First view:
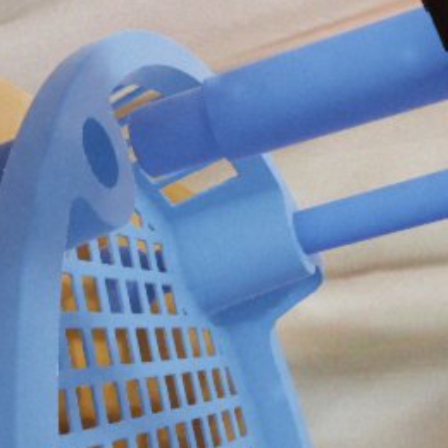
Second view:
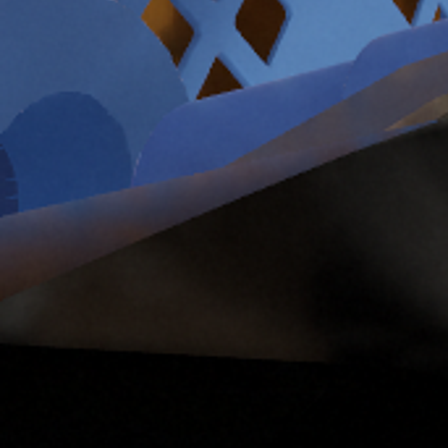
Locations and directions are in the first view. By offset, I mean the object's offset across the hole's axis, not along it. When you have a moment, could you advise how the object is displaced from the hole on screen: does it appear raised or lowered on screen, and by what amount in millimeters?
Lowered, 1.3 mm

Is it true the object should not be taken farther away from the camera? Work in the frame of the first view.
No

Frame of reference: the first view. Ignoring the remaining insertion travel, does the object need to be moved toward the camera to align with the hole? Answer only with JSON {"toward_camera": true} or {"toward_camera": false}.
{"toward_camera": false}

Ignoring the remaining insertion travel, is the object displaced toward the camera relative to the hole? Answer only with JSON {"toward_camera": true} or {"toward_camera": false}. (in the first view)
{"toward_camera": true}

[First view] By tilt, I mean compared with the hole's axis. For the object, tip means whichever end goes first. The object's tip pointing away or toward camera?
toward

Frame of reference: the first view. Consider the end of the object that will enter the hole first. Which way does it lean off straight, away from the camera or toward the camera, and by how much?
Toward the camera, 3°

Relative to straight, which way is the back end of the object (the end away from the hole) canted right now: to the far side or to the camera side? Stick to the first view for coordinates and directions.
Far side
